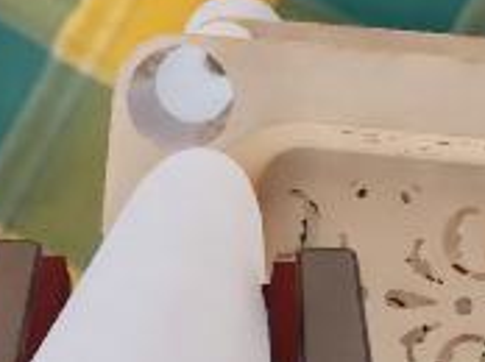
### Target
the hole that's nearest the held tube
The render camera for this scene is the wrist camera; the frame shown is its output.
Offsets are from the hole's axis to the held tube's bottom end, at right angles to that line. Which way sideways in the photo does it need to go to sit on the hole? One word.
left
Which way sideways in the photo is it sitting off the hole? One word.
right
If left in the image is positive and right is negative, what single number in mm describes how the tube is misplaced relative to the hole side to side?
-4.4 mm
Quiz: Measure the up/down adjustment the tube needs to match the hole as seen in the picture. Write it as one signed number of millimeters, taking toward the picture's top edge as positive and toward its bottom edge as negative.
+12.2 mm
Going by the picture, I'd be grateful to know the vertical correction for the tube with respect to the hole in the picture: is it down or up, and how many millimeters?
Up, 12.2 mm
